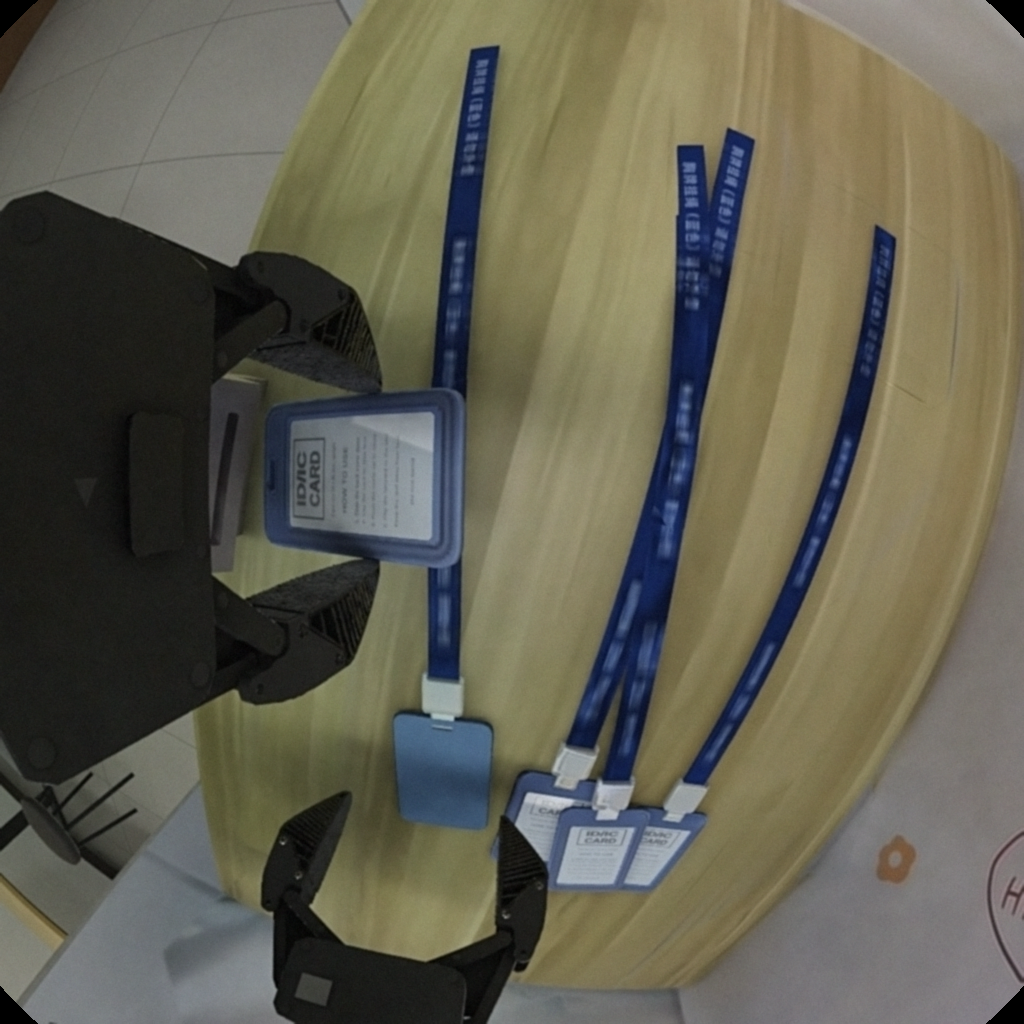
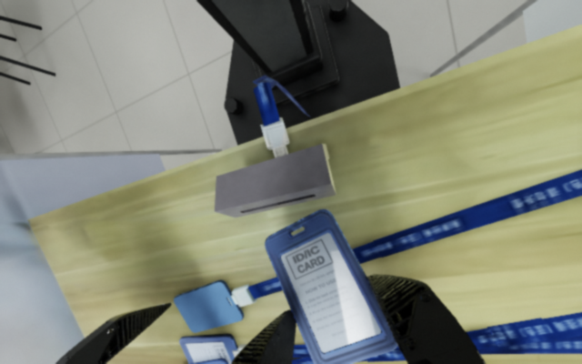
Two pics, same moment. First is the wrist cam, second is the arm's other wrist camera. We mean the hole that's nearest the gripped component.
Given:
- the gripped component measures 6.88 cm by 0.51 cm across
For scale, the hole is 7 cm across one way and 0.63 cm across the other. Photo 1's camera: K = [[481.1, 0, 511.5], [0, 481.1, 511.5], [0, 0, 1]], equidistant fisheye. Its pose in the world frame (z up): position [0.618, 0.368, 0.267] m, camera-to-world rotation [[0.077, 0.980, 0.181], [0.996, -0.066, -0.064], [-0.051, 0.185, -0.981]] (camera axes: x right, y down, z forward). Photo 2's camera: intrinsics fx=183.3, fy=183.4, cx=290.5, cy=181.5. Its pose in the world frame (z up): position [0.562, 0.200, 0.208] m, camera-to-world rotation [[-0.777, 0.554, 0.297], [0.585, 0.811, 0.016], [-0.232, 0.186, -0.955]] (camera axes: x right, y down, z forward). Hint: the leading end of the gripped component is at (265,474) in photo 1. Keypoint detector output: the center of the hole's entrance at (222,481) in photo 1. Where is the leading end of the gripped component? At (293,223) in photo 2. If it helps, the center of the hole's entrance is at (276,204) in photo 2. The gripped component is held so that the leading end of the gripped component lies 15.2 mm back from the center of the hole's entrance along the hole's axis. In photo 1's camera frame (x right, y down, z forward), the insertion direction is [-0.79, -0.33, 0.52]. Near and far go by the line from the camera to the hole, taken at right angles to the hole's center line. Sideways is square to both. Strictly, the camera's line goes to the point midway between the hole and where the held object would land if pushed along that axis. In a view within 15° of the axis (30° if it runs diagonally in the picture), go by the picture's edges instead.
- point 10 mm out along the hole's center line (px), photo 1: (229,486)
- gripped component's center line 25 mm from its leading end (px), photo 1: (299,475)
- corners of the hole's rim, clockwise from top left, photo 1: (228,411), (239,413), (220,545), (210,546)
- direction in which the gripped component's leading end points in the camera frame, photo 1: [-0.94, -0.06, 0.35]
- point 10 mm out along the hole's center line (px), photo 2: (277,215)
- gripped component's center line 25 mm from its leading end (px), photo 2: (306,249)
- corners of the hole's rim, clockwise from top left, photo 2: (239,211), (314,194), (316,196), (243,213)
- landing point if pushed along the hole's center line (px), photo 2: (291,206)
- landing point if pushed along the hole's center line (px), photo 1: (254,466)
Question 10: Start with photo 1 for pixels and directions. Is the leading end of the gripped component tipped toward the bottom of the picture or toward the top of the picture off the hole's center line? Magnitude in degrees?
20° down
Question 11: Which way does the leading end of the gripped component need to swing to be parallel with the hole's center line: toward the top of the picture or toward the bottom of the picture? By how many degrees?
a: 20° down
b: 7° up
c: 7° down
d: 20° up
d
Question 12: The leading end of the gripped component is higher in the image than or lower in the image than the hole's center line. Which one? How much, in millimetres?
15.6 mm higher
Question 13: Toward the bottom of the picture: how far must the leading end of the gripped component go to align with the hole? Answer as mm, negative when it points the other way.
15.6
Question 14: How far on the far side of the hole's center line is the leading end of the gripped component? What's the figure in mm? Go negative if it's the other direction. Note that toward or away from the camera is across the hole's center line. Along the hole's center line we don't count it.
10.8
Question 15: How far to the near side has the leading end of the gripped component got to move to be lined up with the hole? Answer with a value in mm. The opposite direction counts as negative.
10.8
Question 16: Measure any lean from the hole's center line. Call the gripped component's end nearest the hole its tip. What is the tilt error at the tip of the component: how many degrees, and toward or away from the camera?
4° toward the camera
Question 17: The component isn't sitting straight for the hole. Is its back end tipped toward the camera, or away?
Away
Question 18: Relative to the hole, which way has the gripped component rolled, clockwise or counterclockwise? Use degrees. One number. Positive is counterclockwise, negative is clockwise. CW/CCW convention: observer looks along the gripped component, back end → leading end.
1
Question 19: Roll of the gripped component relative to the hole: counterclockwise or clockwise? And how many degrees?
1° counterclockwise
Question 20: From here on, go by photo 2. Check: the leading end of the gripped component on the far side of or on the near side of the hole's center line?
far side
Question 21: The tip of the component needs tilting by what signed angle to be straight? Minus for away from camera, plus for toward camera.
-7°
